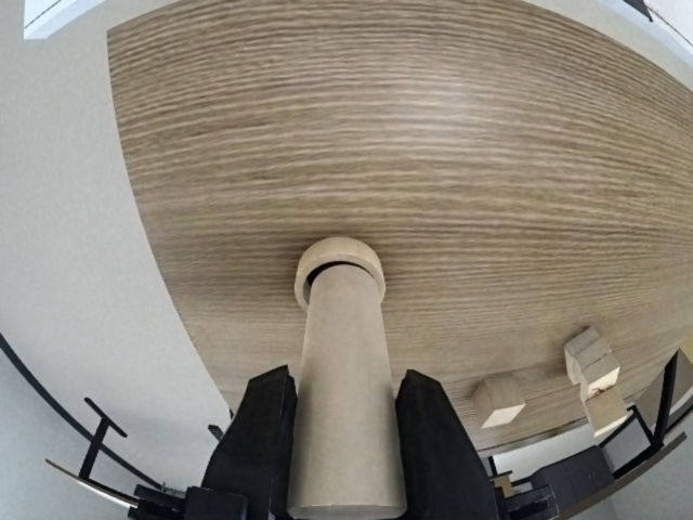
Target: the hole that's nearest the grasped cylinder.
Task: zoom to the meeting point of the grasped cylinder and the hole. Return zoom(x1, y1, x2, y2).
zoom(140, 170, 490, 520)
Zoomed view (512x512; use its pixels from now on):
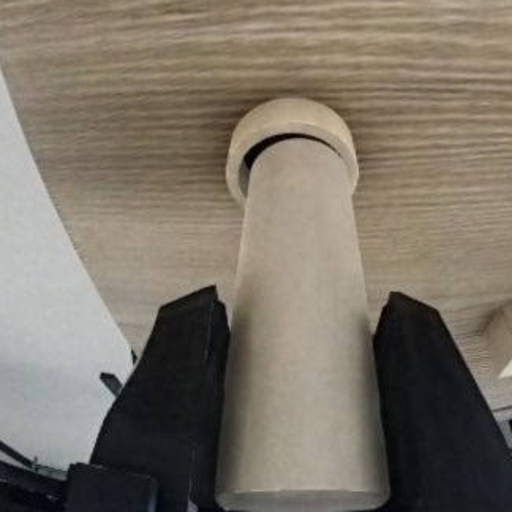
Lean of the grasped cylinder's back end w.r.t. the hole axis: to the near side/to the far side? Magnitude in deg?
1.5° to the near side
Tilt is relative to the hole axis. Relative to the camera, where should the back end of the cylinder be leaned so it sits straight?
Away from the camera
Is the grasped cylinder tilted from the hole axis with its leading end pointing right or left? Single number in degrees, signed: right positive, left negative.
+0.8
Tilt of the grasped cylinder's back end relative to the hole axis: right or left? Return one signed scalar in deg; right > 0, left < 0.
-0.8
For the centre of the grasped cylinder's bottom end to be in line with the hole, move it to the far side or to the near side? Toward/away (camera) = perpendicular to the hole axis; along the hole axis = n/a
far side
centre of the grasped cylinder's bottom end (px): [298, 179]
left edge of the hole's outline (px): [238, 179]
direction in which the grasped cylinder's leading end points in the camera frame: [-0.01, -0.51, 0.86]
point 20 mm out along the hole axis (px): [292, 224]
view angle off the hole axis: 38.5°
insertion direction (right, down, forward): [-0.03, -0.53, 0.84]
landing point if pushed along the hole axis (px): [298, 173]
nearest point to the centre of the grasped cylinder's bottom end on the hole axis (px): [292, 184]
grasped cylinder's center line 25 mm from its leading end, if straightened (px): [300, 240]
